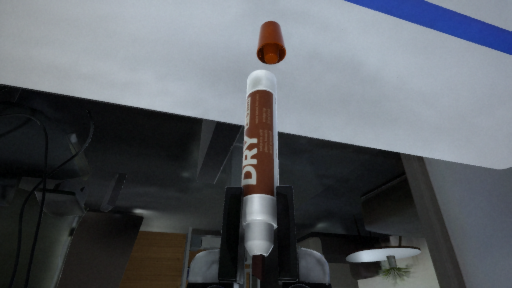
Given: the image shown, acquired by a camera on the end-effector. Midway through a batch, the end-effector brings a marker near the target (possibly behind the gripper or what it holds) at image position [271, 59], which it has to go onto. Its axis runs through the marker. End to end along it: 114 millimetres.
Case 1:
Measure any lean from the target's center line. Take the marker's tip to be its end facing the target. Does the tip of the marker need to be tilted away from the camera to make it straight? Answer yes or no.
no

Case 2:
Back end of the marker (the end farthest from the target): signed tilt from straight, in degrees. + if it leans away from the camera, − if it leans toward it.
-6°

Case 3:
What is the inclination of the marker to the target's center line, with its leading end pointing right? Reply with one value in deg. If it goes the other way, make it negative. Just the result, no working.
1

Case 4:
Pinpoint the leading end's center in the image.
(261, 80)

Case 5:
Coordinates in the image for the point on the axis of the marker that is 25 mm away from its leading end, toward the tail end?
(261, 110)

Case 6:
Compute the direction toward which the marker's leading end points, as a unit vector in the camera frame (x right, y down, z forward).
[0.02, -0.81, 0.59]

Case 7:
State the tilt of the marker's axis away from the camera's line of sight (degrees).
41

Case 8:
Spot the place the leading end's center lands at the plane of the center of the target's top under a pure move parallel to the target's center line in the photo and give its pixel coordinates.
(261, 62)

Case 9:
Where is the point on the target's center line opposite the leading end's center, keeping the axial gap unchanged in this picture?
(272, 77)

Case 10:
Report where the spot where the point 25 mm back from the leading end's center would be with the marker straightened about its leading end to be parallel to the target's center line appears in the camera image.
(262, 113)
